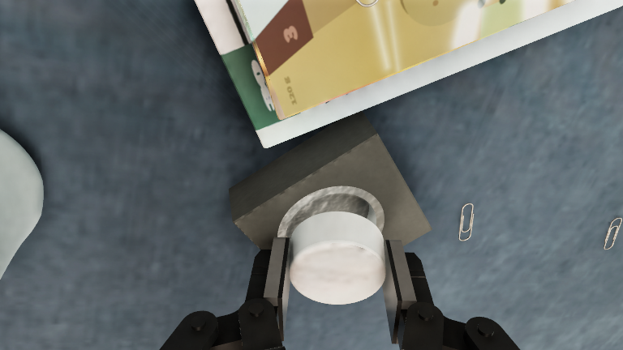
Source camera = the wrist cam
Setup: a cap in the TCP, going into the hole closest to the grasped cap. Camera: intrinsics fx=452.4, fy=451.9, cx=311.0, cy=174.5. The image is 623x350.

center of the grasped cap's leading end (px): [336, 244]
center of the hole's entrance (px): [332, 230]
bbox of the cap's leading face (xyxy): [290, 210, 383, 274]
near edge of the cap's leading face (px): [324, 211]
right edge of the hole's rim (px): [375, 214]
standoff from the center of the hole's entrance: 7.3 mm
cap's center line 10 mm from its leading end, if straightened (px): [343, 261]
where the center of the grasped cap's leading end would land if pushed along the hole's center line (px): [332, 233]

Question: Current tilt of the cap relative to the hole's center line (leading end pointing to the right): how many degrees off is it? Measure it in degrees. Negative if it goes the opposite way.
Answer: 15

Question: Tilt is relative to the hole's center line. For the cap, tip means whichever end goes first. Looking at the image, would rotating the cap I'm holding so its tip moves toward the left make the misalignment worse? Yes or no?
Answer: No

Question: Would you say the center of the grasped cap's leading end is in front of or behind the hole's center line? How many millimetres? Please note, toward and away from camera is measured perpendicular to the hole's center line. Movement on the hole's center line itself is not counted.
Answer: 1.8 mm behind
